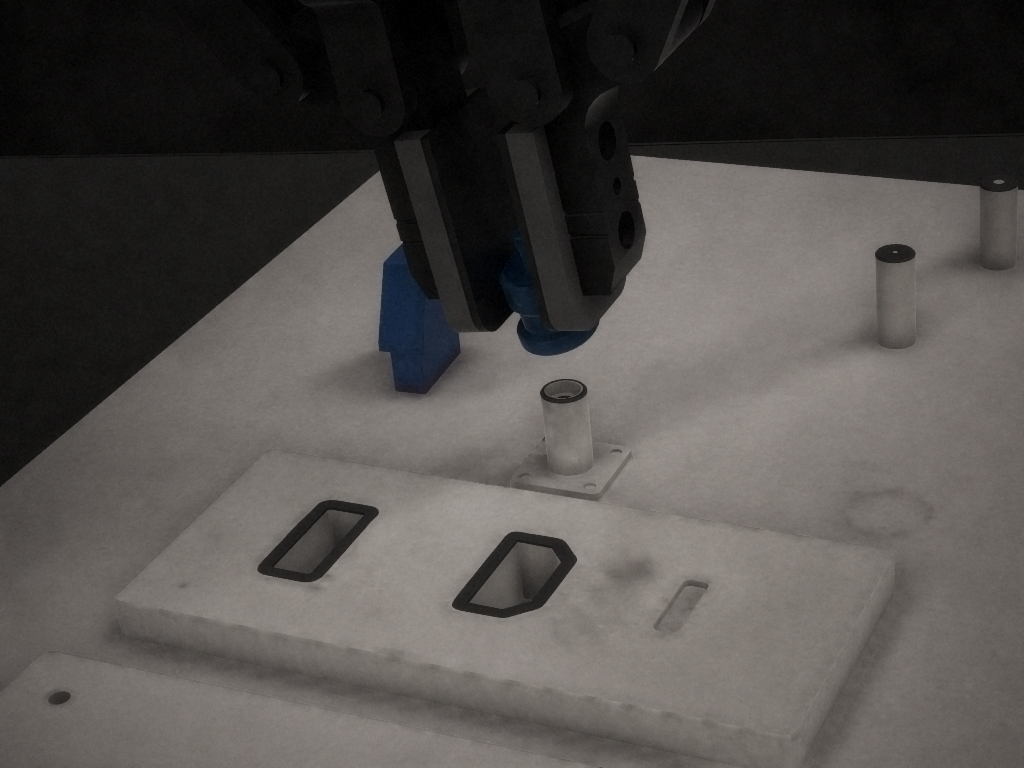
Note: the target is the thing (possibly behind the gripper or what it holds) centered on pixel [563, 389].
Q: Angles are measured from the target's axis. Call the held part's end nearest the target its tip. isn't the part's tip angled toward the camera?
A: no
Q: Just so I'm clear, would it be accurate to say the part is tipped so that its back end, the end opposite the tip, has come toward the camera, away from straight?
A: Yes
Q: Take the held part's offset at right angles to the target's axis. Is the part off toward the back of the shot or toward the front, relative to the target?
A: Toward the back
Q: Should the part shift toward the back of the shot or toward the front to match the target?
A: Toward the front
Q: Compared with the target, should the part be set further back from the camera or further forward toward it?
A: Further forward
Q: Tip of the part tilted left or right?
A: Right
